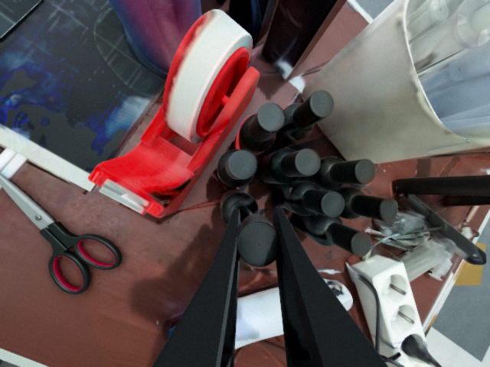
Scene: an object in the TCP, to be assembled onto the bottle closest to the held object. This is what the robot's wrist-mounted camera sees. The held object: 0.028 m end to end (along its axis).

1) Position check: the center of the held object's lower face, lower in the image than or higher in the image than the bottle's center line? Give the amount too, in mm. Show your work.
Leading end at [256, 229], bottle at [246, 220]
Gap along the axis ≈ 11.3 mm
Pushed straight on, it lands at [252, 224]
Its miss has a component of 4.2 px down in the image
Scale that way ≈ 1.37 px/mm
Offset = 4.2 / 1.37 = 3.1 mm
Answer: Lower, 3.1 mm
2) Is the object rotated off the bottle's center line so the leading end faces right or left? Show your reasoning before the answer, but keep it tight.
Leading end at [256, 229]
20 mm back along its center line: [257, 239]
If it were straight, that would be at [265, 242]
The difference has a component of 7.6 px left
At about 1.86 px/mm, that's 7.6 / 1.86 = 4.1 mm
Its tail end leans asin(4.1 / 20) = 12° that way, so its leading end points right
Answer: Right
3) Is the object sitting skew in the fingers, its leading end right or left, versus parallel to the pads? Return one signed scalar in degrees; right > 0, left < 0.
-1
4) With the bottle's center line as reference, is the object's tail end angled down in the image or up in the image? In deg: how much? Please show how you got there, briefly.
Leading end at [256, 229]
20 mm back along its center line: [257, 239]
If it were straight, that would be at [265, 242]
The difference has a component of 3.5 px up in the image
At about 1.9 px/mm, that's 3.5 / 1.9 = 1.8 mm
Its tail end leans asin(1.8 / 20) = 5° that way, so its leading end points down in the image
Answer: Up, 5°
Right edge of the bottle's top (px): [253, 220]
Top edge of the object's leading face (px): [256, 213]
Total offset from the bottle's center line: 5.1 mm
